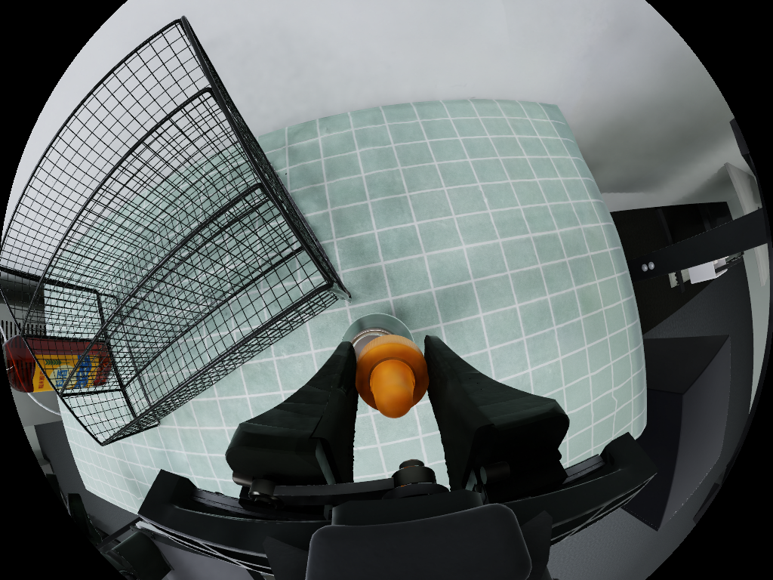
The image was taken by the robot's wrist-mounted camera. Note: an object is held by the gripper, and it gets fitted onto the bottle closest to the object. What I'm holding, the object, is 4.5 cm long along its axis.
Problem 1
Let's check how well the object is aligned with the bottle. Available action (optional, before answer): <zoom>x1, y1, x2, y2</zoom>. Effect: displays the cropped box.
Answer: <zoom>340, 300, 460, 420</zoom>
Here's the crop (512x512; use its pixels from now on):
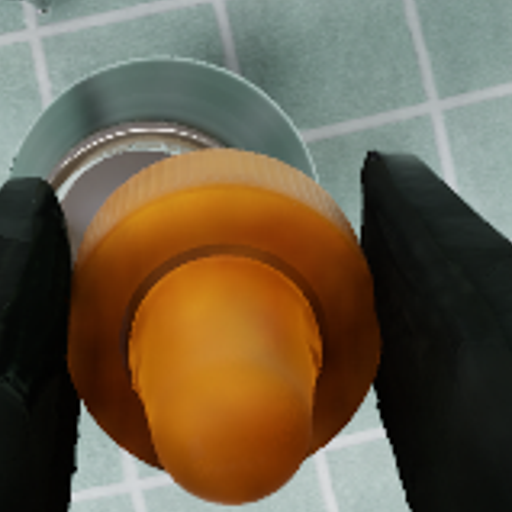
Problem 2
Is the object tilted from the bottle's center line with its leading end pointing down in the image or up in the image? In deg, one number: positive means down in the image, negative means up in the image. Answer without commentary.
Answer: -8
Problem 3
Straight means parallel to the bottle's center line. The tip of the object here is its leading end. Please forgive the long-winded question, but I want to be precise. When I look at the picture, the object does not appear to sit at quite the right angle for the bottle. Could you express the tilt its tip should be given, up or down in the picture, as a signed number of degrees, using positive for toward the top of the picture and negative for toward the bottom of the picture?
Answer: -8°
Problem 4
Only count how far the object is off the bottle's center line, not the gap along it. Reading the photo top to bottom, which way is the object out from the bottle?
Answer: Toward the bottom
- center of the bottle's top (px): (148, 245)
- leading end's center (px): (219, 290)
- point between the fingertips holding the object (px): (214, 239)
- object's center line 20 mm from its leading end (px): (224, 349)
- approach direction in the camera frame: [0.00, 0.15, 0.99]
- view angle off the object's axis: 16°
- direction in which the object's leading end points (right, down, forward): [-0.01, 0.02, 1.00]
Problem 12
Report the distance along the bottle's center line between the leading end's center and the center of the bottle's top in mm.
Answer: Unclear from nearly end-on: roughly 13 to 28 mm. A look from the side would settle it.
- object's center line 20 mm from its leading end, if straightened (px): (223, 321)
